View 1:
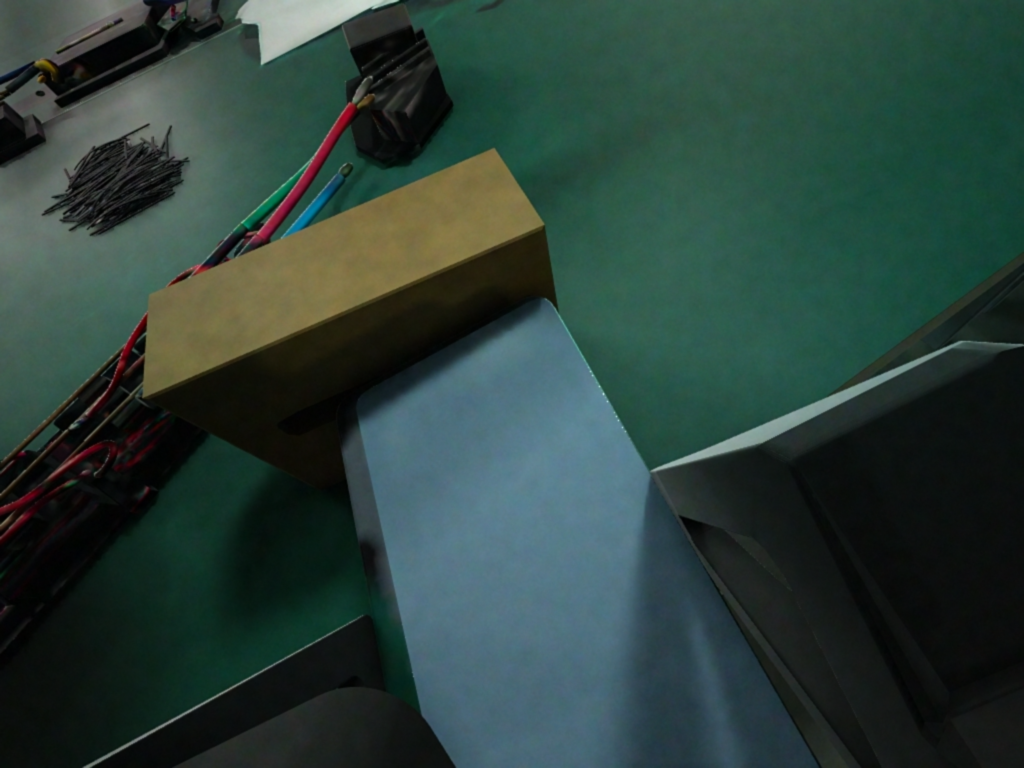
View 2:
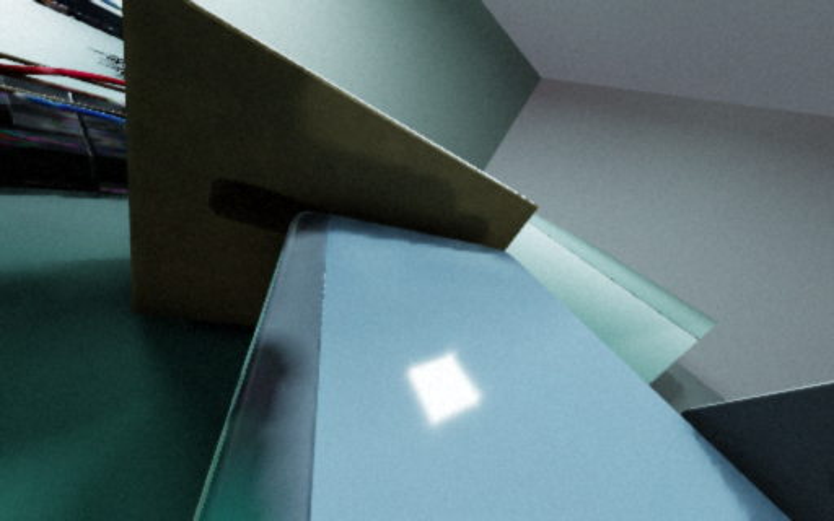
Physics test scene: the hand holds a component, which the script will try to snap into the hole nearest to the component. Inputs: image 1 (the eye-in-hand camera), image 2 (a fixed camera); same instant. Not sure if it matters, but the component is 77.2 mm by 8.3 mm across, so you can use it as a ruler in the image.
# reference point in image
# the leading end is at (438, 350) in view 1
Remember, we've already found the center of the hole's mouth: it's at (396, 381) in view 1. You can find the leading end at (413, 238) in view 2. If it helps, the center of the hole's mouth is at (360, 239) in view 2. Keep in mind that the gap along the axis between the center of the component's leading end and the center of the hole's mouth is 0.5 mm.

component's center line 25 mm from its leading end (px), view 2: (436, 282)
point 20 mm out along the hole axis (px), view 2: (366, 275)
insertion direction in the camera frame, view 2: [-0.26, -0.57, 0.78]
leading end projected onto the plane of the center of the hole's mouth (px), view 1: (437, 349)

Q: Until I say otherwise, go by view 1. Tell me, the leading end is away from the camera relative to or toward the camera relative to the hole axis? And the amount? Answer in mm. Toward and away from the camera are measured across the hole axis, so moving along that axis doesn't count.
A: 9.7 mm toward

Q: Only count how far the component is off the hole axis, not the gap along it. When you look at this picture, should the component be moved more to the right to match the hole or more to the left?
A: left

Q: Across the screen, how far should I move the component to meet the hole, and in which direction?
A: 15.9 mm to the left
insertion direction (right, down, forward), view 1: [-0.36, -0.78, 0.51]
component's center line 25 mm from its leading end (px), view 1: (460, 413)

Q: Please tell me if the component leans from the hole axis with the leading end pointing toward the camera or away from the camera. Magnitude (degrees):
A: 1 deg away
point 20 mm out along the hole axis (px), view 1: (411, 431)

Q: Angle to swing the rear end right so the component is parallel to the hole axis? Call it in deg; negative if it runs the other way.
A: 0

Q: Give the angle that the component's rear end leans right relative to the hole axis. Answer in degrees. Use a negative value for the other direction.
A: 0

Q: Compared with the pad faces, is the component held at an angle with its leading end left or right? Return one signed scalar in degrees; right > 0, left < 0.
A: 1
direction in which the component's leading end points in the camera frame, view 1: [-0.35, -0.77, 0.53]
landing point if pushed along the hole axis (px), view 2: (413, 237)
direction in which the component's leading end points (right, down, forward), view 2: [-0.26, -0.56, 0.79]

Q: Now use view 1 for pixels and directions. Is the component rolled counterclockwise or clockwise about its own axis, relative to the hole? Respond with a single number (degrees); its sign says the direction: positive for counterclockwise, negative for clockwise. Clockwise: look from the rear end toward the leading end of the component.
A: 8

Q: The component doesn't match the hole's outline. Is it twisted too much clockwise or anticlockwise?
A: anticlockwise

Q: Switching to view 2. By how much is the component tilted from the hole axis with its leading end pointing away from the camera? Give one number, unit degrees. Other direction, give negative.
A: 1
